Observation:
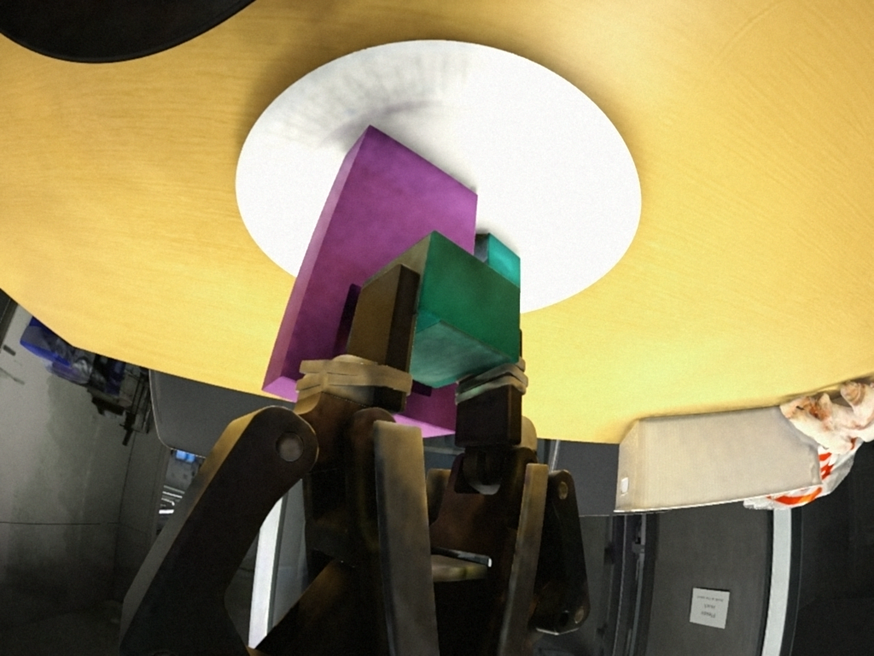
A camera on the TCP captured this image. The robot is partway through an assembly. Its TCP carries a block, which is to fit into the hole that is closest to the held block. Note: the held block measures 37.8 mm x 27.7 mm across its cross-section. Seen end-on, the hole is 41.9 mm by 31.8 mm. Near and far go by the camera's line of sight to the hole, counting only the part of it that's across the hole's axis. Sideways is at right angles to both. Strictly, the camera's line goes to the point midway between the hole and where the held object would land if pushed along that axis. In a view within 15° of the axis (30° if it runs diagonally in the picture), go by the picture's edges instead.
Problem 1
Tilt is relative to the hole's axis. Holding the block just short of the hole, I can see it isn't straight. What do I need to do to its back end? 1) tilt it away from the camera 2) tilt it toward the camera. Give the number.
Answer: 2
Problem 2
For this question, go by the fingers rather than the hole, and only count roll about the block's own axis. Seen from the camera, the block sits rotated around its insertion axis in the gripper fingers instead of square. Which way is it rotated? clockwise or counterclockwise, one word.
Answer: clockwise
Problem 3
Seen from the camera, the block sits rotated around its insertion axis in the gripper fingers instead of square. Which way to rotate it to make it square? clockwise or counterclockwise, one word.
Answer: counterclockwise
